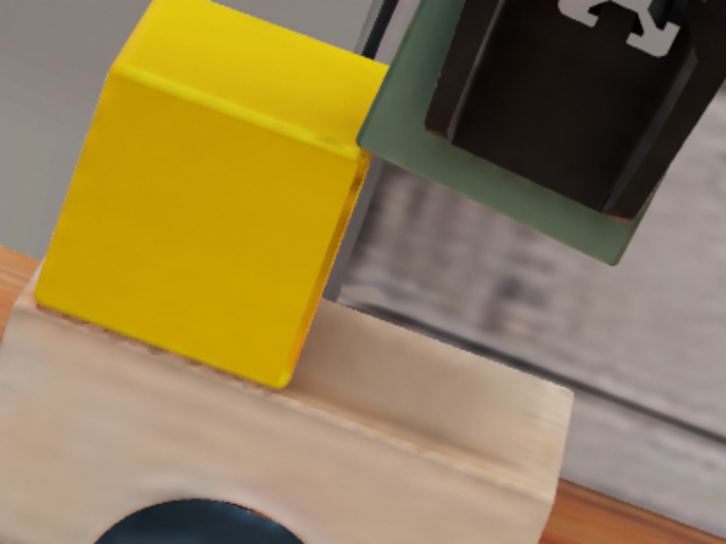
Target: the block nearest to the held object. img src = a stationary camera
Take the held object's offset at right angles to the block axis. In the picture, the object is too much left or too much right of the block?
Too much left
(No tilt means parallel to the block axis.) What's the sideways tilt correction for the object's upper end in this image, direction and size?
Left, 4°
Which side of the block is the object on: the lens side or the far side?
the lens side
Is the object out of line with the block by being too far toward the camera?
Yes
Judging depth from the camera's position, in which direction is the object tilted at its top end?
Toward the camera's position
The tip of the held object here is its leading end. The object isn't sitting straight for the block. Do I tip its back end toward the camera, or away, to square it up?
Away
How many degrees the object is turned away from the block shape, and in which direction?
2° clockwise
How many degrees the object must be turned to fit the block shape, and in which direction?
2° counterclockwise
